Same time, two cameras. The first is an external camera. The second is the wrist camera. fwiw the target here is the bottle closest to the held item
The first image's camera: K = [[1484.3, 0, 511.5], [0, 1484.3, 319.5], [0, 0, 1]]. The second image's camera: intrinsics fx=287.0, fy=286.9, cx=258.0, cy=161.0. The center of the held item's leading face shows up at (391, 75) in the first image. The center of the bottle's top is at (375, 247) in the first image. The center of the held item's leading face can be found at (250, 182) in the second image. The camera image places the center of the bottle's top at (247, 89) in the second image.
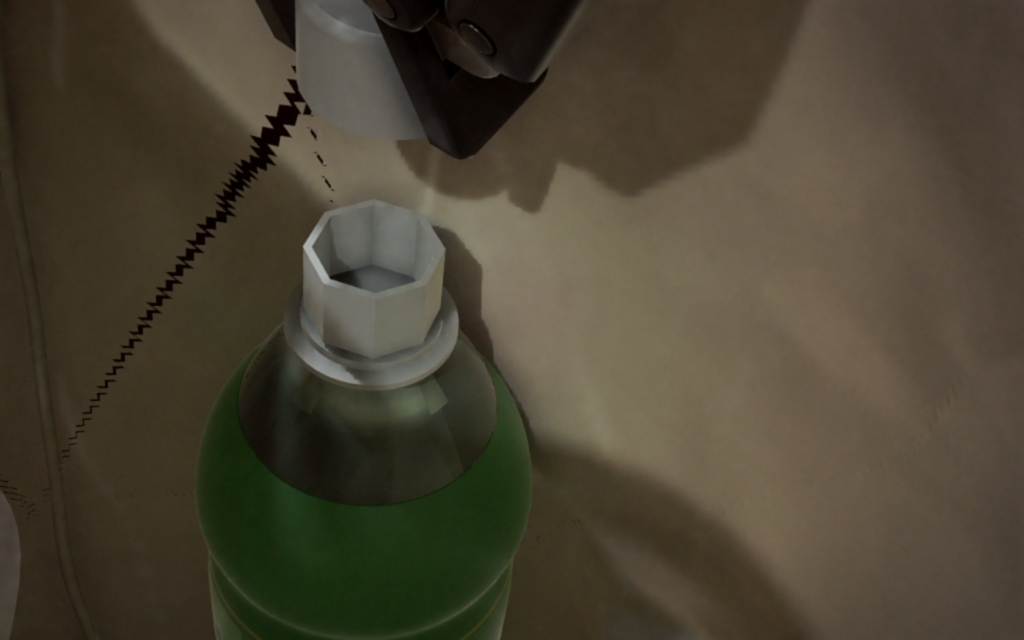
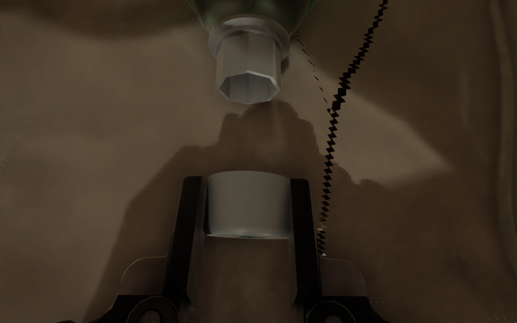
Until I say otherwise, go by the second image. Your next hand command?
Shift the held item 1.9 mm left and 3.9 mm toward the camera. Then push it straight on.
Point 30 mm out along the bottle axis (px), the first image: (381, 115)
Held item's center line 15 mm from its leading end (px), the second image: (248, 224)
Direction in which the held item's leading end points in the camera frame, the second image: [0.04, -0.95, 0.30]
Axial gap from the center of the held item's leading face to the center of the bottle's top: 34.7 mm
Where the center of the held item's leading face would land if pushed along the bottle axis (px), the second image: (252, 94)
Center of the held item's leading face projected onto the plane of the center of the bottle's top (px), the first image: (383, 231)
